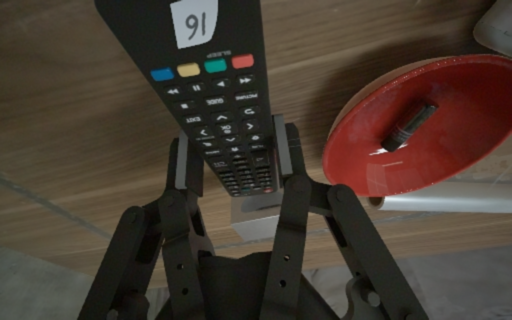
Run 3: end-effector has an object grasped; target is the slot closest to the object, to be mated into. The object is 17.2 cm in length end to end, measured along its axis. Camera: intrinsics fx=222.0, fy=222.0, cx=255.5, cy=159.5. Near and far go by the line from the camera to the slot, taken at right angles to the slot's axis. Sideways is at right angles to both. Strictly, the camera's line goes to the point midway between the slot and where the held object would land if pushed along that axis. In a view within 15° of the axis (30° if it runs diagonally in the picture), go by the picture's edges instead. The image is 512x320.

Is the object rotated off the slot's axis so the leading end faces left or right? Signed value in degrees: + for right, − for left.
-4

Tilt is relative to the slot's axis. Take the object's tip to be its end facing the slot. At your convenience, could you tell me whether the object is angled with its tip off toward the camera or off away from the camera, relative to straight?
Away
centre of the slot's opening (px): (262, 200)
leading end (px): (254, 189)
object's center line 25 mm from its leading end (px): (250, 178)
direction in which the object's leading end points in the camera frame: [0.13, 0.50, 0.86]
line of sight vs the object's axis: 24°
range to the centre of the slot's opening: 22.6 cm
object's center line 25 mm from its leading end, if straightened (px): (245, 173)
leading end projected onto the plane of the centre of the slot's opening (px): (260, 201)
